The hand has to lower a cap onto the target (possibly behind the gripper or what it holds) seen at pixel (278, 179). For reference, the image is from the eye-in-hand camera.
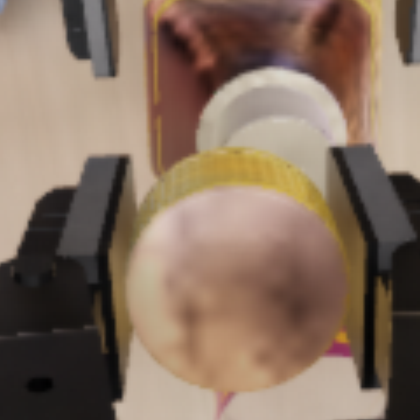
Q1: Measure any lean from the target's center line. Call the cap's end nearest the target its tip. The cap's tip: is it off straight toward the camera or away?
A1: Away, by 9°.
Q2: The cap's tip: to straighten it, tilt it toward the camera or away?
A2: Toward, by 9°.
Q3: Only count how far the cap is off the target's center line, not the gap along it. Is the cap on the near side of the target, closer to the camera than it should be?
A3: Yes
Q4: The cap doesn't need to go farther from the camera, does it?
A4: Yes, it does.
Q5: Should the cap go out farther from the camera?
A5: Yes
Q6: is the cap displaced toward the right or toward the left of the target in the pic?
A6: toward the left
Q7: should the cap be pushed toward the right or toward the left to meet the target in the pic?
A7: toward the right
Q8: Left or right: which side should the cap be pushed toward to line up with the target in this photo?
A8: right
